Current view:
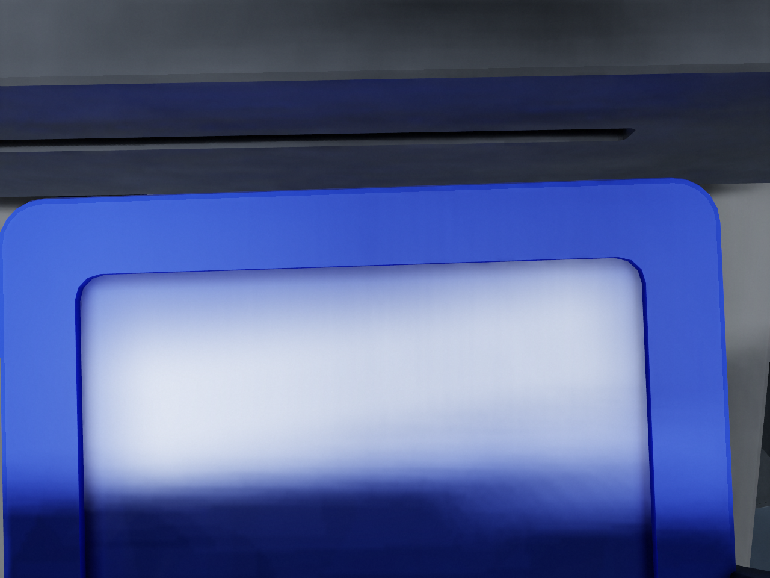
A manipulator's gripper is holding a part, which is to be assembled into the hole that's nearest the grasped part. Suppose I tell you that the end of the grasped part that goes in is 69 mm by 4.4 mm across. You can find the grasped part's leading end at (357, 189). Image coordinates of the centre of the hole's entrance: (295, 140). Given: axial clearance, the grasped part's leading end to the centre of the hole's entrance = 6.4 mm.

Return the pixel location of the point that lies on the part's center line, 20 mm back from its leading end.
(363, 396)
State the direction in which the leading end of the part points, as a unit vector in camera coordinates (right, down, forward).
[-0.03, -1.00, 0.04]
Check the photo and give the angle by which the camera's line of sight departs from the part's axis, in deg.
81.7
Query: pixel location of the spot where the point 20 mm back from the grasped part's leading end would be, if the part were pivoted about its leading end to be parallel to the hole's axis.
(360, 396)
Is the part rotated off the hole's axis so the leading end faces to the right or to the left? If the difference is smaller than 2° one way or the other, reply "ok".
ok
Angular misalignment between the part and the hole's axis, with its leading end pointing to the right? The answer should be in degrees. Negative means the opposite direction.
-0.9
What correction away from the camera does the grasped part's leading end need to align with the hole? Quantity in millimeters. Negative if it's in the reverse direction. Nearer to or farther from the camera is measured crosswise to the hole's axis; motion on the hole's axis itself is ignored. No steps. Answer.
6.8
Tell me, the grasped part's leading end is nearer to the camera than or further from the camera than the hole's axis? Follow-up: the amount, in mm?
6.8 mm nearer
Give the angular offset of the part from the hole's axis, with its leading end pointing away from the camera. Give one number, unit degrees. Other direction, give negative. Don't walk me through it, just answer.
-1.8
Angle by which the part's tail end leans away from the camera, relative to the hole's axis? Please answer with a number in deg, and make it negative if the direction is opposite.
1.8
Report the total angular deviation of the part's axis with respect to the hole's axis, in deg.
2.0
